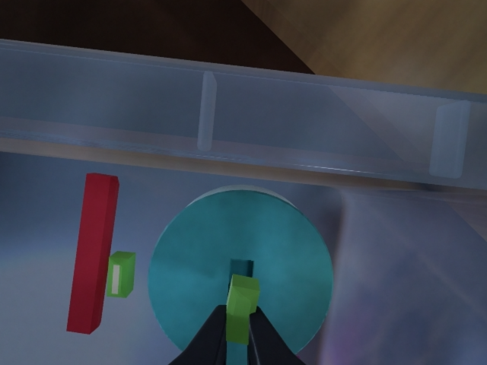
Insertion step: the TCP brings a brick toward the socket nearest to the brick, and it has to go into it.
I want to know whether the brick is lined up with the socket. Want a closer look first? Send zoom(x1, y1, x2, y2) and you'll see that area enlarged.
zoom(160, 235, 290, 365)
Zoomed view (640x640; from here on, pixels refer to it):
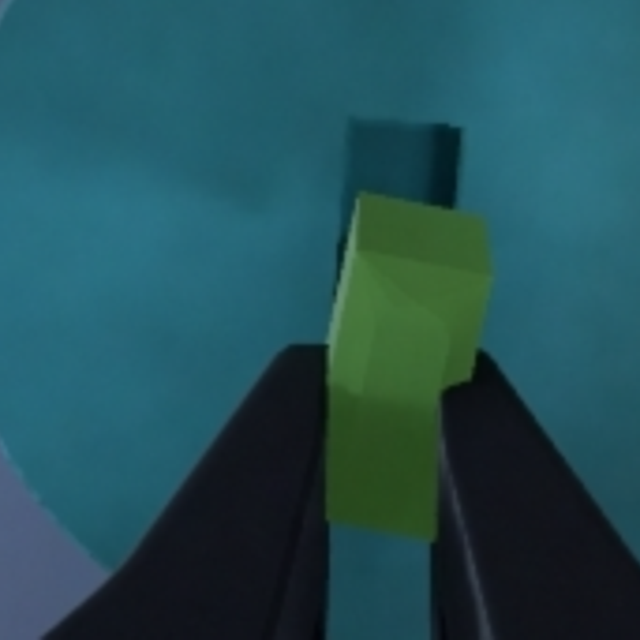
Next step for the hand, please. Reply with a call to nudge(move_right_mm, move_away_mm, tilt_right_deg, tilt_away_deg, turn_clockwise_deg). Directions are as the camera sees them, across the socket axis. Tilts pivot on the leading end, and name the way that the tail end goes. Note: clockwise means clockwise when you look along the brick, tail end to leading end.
nudge(0.1, 0.3, 0, -2, -7)
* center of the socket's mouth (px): (397, 235)
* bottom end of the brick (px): (395, 326)
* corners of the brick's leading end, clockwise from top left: (358, 191), (484, 216), (431, 460), (306, 436)
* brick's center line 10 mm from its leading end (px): (395, 400)
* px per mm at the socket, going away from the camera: 13.6
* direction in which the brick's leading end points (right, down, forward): [-0.01, -0.09, 1.00]
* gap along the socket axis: 17.8 mm
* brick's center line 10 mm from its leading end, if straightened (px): (394, 395)
